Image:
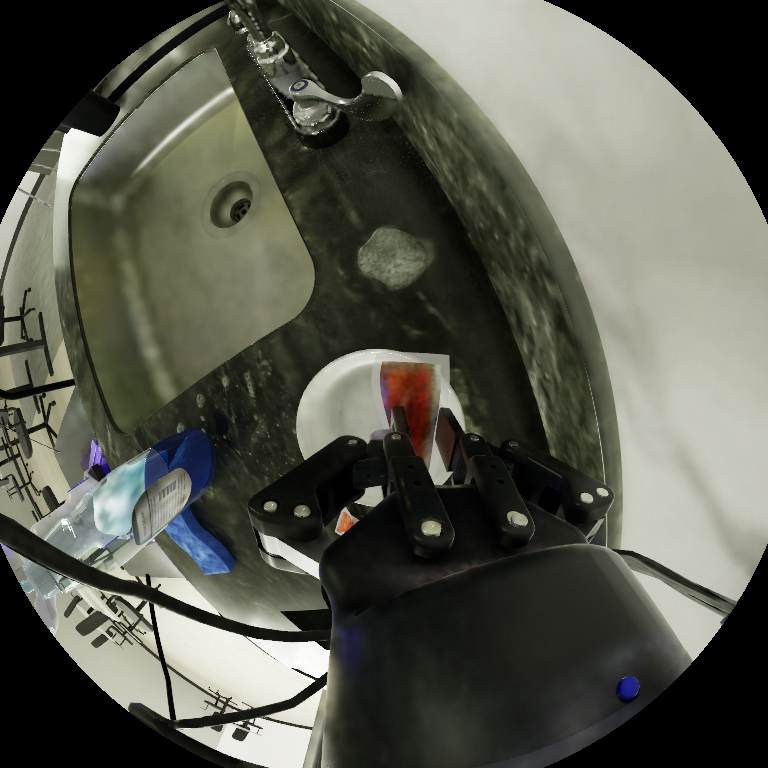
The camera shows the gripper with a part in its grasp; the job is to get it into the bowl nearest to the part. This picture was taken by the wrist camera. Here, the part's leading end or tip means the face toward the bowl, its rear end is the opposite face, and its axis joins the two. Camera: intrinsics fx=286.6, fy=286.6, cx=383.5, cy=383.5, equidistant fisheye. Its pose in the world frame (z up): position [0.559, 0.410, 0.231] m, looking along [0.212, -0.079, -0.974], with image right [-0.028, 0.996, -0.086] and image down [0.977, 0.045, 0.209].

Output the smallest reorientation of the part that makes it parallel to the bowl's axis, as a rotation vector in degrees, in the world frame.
[7, 5, 0]

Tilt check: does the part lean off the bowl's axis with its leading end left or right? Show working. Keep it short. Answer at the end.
Leading end at [404, 429]
10 mm back along its center line: [405, 433]
If it were straight, that would be at [403, 435]
The difference has a component of 1.8 px right
At about 1.72 px/mm, that's 1.8 / 1.72 = 1.0 mm
Its rear end leans asin(1.0 / 10) = 6° that way, so its leading end points left
Answer: Left

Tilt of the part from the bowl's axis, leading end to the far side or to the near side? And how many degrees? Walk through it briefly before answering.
Leading end at [404, 429]
10 mm back along its center line: [405, 433]
If it were straight, that would be at [403, 435]
The difference has a component of 1.7 px to the near side
At about 1.6 px/mm, that's 1.7 / 1.6 = 1.1 mm
Its rear end leans asin(1.1 / 10) = 6° that way, so its leading end points to the far side
Answer: Far side, 6°

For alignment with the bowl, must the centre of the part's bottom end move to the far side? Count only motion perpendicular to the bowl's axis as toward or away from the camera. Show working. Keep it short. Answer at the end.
Leading end at [404, 429], bowl at [378, 437]
Gap along the axis ≈ 14.5 mm
Pushed straight in, it lands at [404, 421]
Its miss has a component of 20.1 px to the near side
Scale that way ≈ 1.39 px/mm
Offset = 20.1 / 1.39 = 14.5 mm
Answer: Yes

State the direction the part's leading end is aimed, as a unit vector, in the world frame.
[0.09, -0.12, -0.99]

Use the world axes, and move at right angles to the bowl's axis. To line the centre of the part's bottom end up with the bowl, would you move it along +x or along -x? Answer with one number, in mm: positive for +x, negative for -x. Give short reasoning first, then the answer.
Move right ≈ -15.4 mm, along [0.12, 0.99, 0.00]
Move to the far side ≈ 14.5 mm, along [0.99, -0.12, 0.00]
x: -15.4 × 0.12 + 14.5 × 0.99 = 12.5 mm
Answer: +12.5

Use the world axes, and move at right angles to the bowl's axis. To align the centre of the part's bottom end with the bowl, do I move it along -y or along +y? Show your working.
Move right ≈ -15.4 mm, along [0.12, 0.99, 0.00]
Move to the far side ≈ 14.5 mm, along [0.99, -0.12, 0.00]
y: -15.4 × 0.99 + 14.5 × -0.12 = -17.0 mm
Answer: -y

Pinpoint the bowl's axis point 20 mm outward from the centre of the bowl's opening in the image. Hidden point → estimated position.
[375, 449]
